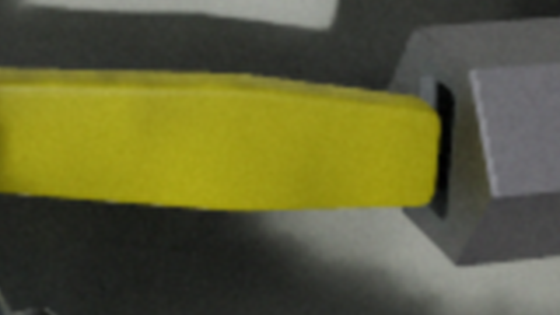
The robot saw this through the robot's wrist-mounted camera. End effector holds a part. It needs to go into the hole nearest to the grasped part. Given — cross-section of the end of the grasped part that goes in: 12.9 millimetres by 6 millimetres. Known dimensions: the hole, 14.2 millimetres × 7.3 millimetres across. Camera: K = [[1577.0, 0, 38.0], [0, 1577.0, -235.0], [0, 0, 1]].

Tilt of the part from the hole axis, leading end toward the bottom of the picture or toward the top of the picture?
down
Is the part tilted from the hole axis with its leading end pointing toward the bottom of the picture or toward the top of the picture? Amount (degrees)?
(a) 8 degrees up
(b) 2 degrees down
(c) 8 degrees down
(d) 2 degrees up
c
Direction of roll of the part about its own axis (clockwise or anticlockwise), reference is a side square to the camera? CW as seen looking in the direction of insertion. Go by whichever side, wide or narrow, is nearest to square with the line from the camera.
clockwise
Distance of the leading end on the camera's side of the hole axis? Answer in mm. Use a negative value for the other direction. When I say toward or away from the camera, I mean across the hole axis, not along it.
3
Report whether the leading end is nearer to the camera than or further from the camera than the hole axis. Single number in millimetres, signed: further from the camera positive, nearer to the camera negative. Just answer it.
-3
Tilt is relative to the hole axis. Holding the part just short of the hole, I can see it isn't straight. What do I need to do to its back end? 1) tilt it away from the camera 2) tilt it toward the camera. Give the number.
2
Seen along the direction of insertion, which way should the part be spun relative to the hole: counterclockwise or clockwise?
It should be spun clockwise.
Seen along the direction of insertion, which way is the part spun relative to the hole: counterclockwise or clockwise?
It's spun counterclockwise.
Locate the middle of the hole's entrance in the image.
(433, 144)
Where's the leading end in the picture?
(431, 151)
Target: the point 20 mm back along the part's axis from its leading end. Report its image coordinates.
(238, 141)
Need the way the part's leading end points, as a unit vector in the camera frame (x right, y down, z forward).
[1.00, 0.07, 0.06]
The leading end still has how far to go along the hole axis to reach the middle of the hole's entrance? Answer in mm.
2 mm
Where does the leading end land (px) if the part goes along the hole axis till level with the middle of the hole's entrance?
(449, 150)
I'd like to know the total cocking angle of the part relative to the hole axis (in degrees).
11
